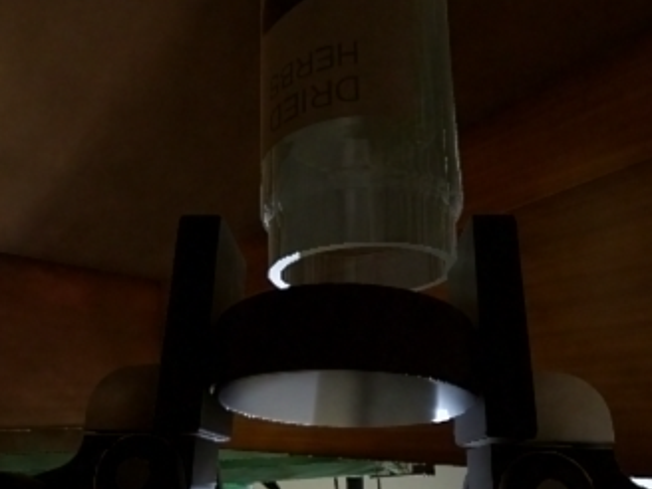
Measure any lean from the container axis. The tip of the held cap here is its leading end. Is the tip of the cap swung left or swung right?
It's swung right.
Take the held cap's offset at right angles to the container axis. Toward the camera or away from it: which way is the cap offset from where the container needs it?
Toward
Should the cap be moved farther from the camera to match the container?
Yes
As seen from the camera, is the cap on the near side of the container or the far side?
near
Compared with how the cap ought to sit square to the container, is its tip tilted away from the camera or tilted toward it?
Away from the camera
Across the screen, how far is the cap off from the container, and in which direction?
4 mm to the left
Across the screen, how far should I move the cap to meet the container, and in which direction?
4 mm to the right
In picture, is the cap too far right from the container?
No
